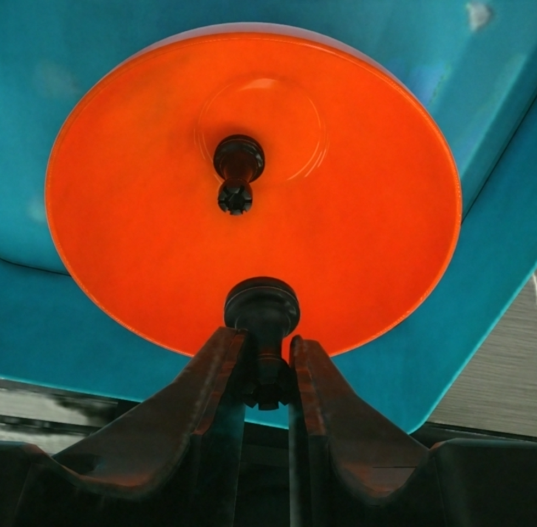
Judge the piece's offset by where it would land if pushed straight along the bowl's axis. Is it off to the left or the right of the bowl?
right
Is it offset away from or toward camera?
Toward
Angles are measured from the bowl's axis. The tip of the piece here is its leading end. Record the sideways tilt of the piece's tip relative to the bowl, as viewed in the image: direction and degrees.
Left, 5°
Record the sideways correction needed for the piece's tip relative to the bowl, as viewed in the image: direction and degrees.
Right, 5°
